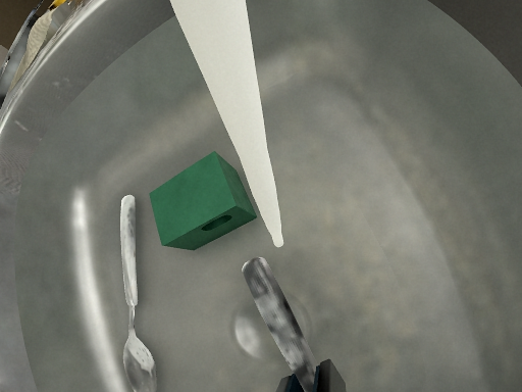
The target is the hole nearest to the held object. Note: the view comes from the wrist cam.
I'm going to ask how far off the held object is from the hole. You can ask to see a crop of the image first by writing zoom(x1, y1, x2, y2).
zoom(110, 140, 320, 350)
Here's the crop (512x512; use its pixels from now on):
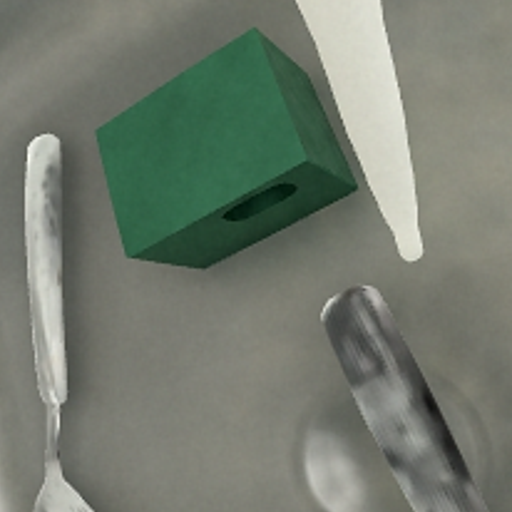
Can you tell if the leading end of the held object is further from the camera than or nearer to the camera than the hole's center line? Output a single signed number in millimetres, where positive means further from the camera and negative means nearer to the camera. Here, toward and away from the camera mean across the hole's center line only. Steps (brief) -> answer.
Leading end at (344, 293), hole at (260, 202)
Gap along the axis ≈ 30.7 mm
Pushed straight in, it lands at (298, 182)
Its miss has a component of 5.3 px nearer to the camera
Scale that way ≈ 1.38 px/mm
Offset = 5.3 / 1.38 = 3.8 mm
=> -3.8
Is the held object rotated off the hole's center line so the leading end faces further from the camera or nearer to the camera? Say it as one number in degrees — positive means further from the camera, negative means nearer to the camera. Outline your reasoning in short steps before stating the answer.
If it were straight, the held object would be seen about 80° from end-on
It's seen about 74° from end-on
Its back end leans 80 - 74 = 6° nearer to the camera, so its leading end points further from the camera
=> 6
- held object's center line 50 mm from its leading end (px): (437, 484)
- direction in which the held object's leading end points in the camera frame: [-0.42, -0.77, 0.48]
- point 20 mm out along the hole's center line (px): (286, 273)
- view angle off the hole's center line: 70°
